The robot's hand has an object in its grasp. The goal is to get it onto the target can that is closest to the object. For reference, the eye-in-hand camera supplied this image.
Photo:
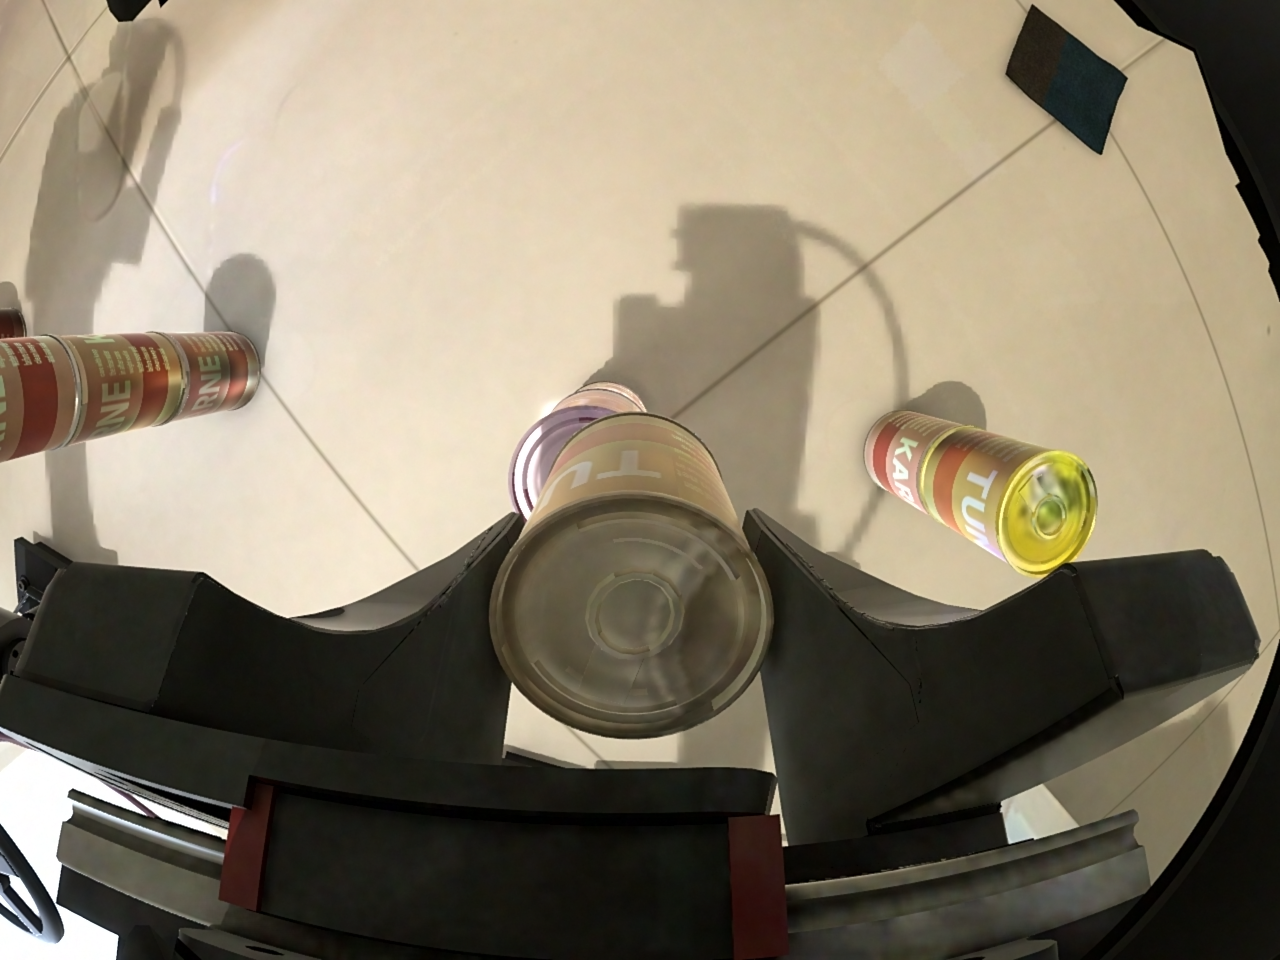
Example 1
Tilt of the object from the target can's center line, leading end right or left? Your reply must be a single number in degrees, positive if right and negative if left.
1
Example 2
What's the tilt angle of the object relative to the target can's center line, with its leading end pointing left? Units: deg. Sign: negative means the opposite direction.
-1
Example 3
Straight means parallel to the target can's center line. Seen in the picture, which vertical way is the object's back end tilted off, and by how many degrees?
Down, 5°
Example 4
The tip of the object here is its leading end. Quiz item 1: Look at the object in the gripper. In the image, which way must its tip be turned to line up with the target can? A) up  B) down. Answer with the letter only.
B
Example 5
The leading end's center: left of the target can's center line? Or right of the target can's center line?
right
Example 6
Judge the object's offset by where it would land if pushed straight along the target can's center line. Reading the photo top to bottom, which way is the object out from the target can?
Toward the top
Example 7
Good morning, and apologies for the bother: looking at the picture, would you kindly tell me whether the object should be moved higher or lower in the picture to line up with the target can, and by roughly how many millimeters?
Lower, by 1 mm
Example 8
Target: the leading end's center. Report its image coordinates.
(634, 498)
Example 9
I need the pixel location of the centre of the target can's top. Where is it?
(585, 484)
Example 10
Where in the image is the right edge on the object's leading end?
(723, 498)
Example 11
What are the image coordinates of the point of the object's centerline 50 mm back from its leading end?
(633, 569)
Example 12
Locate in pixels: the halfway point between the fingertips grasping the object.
(632, 505)
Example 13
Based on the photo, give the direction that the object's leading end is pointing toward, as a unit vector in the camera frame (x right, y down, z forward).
[0.00, -0.29, 0.96]
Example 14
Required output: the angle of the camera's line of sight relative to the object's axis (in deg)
19°
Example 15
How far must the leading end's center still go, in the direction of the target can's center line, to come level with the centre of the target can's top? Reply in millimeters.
Hard to tell when looking along the axis: roughly 16 to 38 mm. A side view would settle it.
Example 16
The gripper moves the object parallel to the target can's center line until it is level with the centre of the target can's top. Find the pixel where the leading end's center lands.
(634, 482)
